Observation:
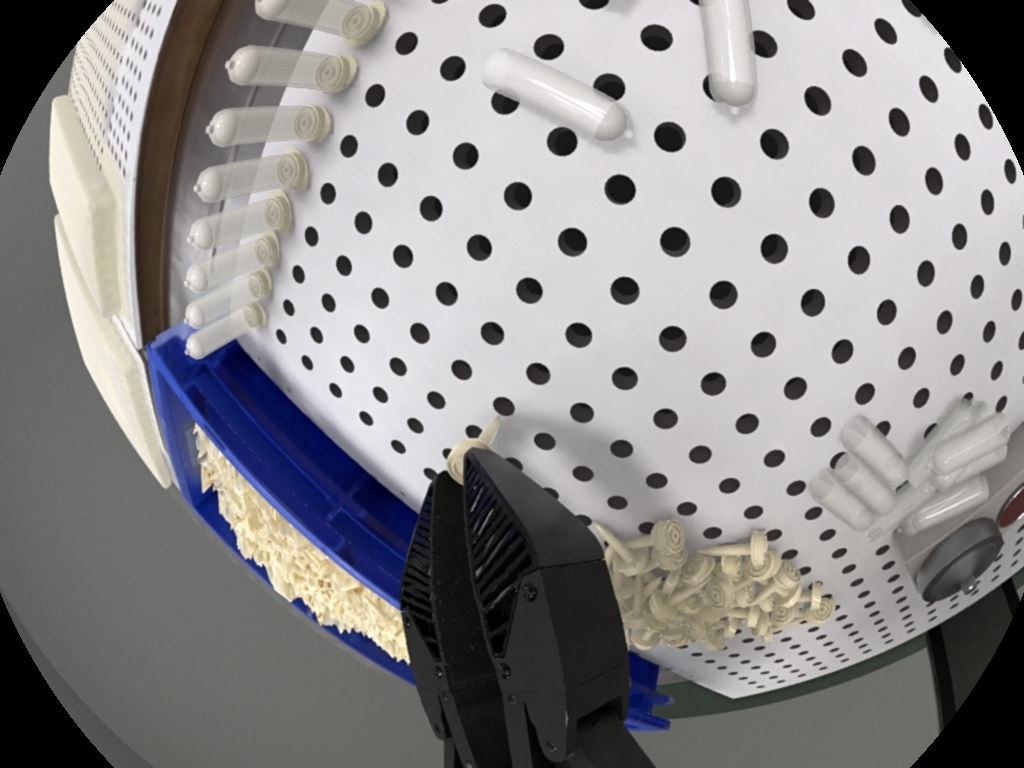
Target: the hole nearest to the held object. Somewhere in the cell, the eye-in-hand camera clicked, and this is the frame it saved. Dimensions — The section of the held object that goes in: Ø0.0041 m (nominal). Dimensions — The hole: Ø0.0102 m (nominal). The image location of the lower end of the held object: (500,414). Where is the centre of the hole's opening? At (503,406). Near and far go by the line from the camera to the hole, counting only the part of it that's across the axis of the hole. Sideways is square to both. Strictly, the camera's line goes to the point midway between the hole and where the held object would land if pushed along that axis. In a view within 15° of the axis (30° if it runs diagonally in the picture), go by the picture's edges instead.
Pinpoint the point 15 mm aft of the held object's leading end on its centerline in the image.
(488,434)
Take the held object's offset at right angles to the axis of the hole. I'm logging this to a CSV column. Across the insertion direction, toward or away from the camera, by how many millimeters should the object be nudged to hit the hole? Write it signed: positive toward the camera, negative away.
2.7
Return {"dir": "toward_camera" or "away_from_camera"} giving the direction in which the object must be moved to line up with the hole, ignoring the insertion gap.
{"dir": "toward_camera"}
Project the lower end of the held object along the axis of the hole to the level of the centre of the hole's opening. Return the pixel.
(502,411)
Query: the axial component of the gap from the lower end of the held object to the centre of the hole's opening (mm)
2.8
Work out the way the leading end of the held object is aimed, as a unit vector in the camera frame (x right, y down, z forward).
[0.29, -0.47, 0.83]
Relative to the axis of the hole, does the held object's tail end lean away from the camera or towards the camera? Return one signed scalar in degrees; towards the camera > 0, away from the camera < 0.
3.1
